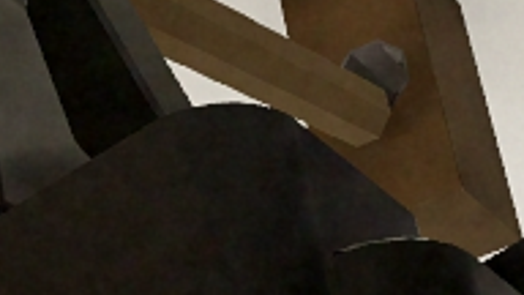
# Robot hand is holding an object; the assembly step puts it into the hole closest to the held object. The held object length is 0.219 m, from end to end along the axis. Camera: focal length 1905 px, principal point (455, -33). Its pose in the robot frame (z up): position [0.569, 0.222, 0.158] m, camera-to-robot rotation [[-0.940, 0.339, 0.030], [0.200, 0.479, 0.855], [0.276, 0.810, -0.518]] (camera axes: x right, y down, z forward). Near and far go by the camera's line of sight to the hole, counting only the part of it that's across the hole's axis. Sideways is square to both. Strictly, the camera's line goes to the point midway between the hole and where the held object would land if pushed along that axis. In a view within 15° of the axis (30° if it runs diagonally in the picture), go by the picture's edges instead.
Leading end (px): (360, 113)
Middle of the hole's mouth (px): (371, 78)
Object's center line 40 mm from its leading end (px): (203, 35)
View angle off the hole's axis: 33 deg
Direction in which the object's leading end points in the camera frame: [0.42, 0.30, 0.86]
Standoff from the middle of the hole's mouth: 6 mm
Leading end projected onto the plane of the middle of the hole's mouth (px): (379, 129)
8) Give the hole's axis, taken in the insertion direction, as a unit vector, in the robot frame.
[-0.18, 0.98, 0.00]
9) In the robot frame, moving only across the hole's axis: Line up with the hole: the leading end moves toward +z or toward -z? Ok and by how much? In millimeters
-z, 8 mm
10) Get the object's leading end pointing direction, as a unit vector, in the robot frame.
[-0.27, 0.96, -0.09]
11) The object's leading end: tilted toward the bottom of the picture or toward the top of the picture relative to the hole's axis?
Up
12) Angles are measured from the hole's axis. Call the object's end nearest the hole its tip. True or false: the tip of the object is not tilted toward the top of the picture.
False
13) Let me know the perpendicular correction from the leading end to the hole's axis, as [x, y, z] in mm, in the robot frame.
[-1.0, -0.2, -7.8]
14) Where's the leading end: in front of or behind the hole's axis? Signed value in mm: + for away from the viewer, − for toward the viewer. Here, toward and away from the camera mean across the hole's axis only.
-6
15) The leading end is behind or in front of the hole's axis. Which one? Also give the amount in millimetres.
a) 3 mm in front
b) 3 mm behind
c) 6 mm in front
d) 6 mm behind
c
